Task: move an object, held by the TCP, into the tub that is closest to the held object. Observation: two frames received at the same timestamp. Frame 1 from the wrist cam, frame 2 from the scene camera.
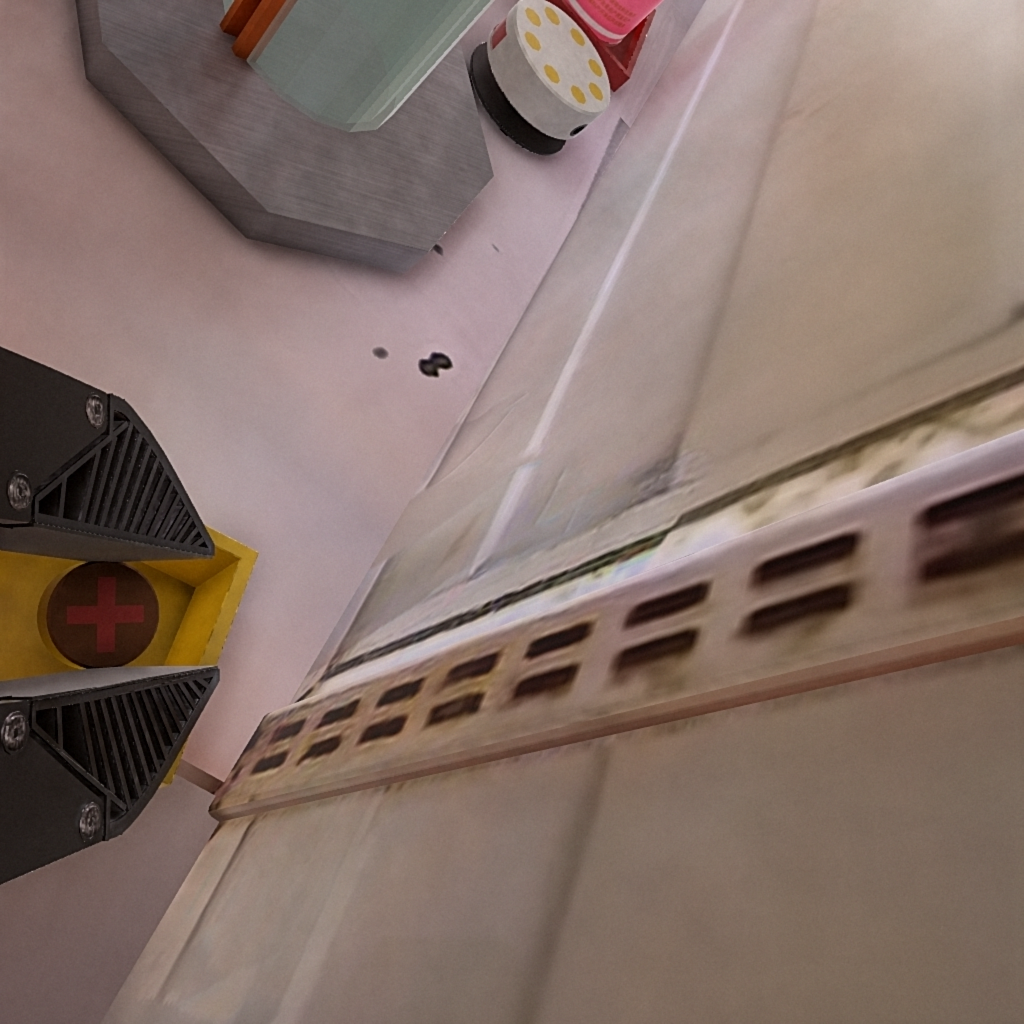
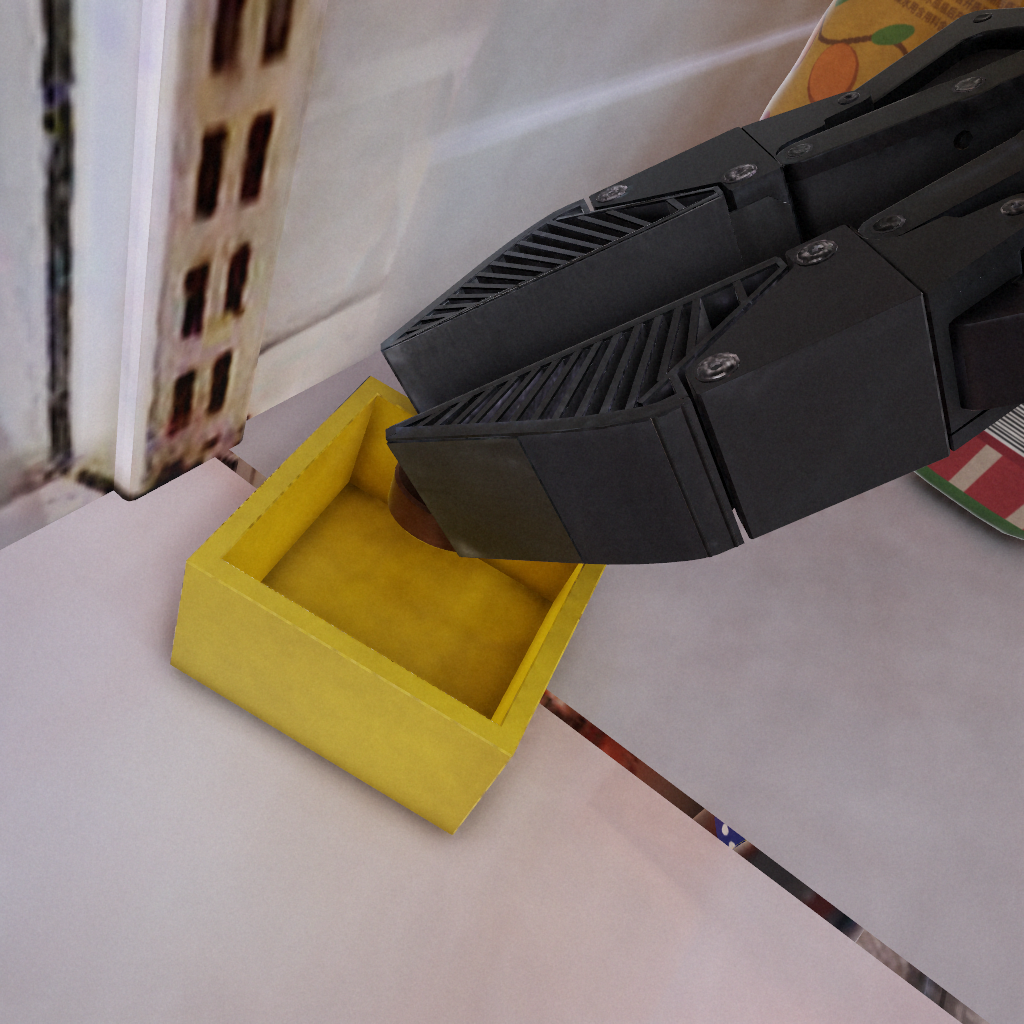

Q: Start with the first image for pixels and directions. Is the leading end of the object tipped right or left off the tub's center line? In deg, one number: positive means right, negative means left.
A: -4.9

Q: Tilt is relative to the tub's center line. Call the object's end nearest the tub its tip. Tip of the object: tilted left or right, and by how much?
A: Left by 4.9°

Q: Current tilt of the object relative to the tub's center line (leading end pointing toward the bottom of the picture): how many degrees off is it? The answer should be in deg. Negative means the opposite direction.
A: -12.0

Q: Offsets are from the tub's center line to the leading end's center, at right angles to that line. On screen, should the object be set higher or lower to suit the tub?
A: higher

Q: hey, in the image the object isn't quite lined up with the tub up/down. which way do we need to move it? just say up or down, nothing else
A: up
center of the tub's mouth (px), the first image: x=96, y=606
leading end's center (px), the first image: x=93, y=615
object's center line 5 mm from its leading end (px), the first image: x=102, y=614
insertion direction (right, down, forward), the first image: [-0.65, 0.33, 0.69]
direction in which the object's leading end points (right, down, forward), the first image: [-0.69, 0.11, 0.71]
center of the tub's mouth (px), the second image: x=432, y=540
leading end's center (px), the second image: x=450, y=513
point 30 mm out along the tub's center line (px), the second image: x=484, y=424
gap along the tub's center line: 4.4 mm
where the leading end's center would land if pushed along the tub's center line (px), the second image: x=443, y=528
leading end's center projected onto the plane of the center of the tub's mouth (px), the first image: x=87, y=620

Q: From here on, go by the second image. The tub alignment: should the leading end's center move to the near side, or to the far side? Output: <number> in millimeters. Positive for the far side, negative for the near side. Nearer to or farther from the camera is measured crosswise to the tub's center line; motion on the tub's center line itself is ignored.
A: -3.7

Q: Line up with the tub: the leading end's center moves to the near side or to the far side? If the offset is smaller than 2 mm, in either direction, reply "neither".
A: near side

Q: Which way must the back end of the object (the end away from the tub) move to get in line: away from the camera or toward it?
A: Toward it

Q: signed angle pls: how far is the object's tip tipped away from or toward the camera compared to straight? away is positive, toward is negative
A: -11.6°

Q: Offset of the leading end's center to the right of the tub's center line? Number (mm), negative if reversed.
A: 1.0
